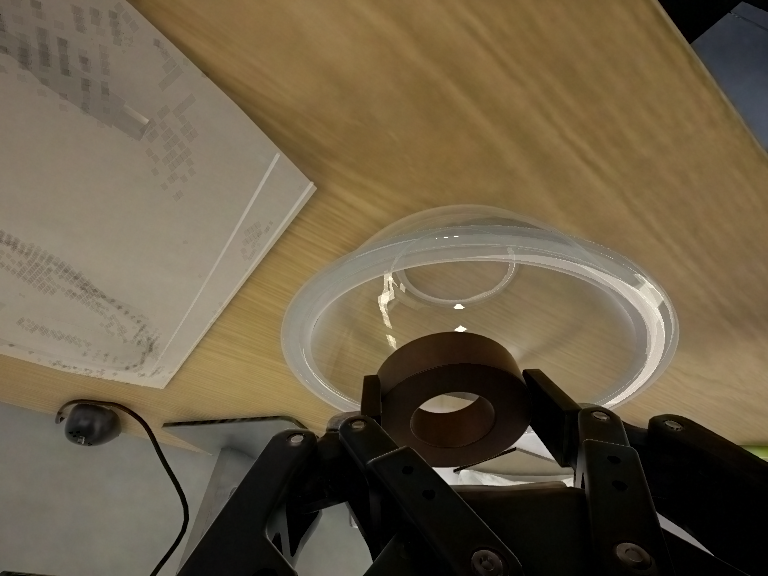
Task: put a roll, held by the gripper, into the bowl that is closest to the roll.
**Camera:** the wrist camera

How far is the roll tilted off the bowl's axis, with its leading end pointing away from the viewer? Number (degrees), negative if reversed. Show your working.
Leading end at [445, 386]
10 mm back along its center line: [449, 404]
If it were straight, that would be at [445, 408]
The difference has a component of 2.6 px toward the viewer
At about 0.97 px/mm, that's 2.6 / 0.97 = 2.7 mm
Its back end leans asin(2.7 / 10) = 16° that way, so its leading end points away from the viewer
=> 16
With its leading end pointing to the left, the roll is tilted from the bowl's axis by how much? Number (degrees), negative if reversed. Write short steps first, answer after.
Leading end at [445, 386]
10 mm back along its center line: [449, 404]
If it were straight, that would be at [445, 408]
The difference has a component of 3.7 px to the right
At about 2.34 px/mm, that's 3.7 / 2.34 = 1.6 mm
Its back end leans asin(1.6 / 10) = 9° that way, so its leading end points to the left
=> 9
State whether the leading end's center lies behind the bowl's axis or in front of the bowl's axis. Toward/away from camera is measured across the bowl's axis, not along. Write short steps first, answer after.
Leading end at [445, 386], bowl at [461, 375]
Gap along the axis ≈ 11.6 mm
Pushed straight in, it lands at [444, 364]
Its miss has a component of 10.7 px toward the viewer
Scale that way ≈ 1.02 px/mm
Offset = 10.7 / 1.02 = 10.5 mm
=> in front
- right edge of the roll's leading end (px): [518, 378]
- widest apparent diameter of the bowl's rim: 349 px
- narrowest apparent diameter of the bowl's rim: 173 px
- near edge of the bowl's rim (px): [460, 259]
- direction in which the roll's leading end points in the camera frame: [-0.03, -0.54, 0.84]
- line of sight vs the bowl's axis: 62°
